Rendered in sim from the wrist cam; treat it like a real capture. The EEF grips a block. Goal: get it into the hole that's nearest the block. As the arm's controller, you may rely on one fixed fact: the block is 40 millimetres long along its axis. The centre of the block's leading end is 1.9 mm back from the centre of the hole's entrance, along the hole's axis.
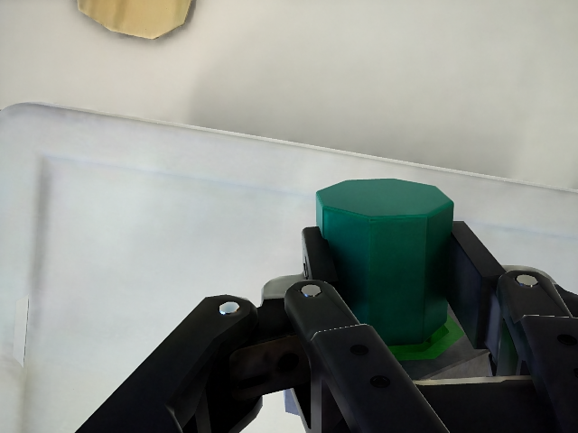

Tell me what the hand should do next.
Swing the block's rear end 5° away from the camera, pivoting on its leading end. Shift the block 1.7 mm towards the camera. Then guide it straight in.
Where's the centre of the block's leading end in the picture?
(379, 315)
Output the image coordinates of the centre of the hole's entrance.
(379, 322)
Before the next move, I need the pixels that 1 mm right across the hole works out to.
3.2
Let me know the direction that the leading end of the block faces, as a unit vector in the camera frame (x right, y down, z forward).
[0.03, 0.94, 0.34]
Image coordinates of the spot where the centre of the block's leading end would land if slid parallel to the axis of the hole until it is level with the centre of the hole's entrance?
(379, 320)
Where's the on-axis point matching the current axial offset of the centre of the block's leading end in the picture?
(379, 317)
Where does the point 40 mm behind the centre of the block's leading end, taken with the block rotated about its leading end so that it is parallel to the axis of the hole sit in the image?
(383, 191)
